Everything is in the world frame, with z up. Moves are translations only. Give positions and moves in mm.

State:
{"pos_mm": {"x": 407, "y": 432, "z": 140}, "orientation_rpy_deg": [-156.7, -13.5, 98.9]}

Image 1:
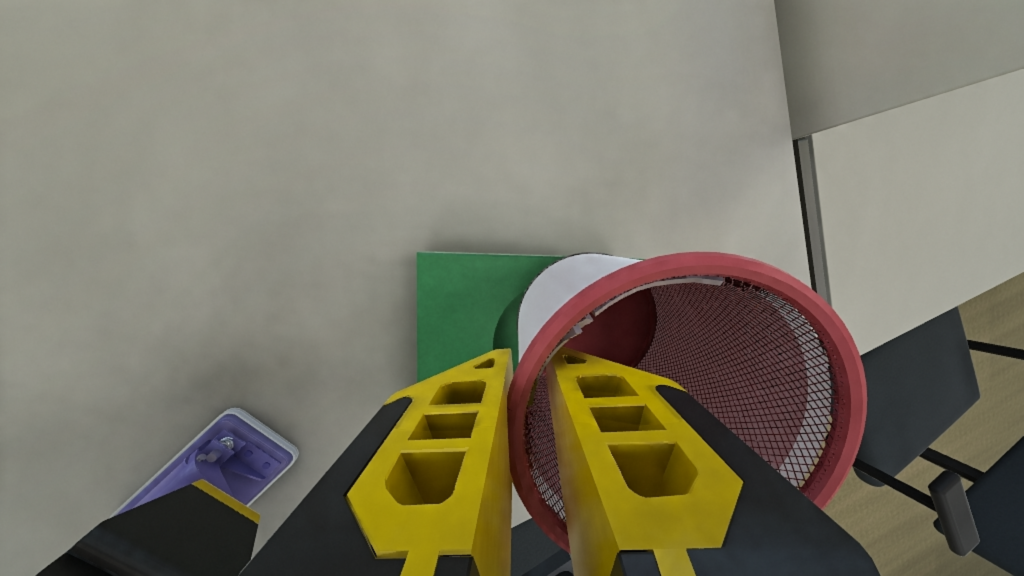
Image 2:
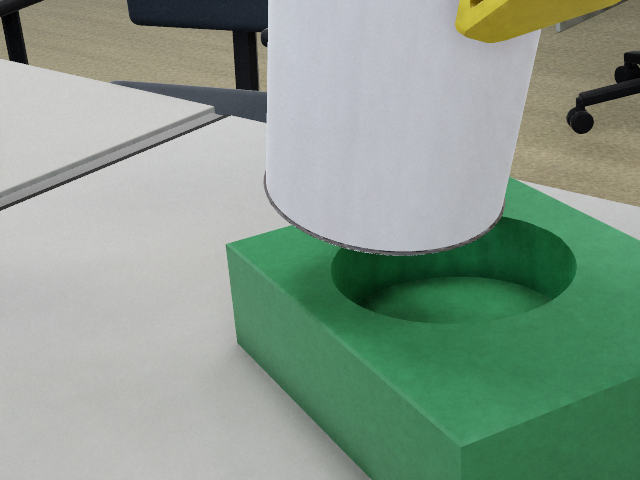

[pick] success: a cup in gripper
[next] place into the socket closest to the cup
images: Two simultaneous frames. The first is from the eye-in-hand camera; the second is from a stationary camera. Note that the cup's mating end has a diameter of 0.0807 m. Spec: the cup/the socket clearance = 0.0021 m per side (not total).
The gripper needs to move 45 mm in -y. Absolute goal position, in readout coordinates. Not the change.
{"x": 407, "y": 387, "z": 140}
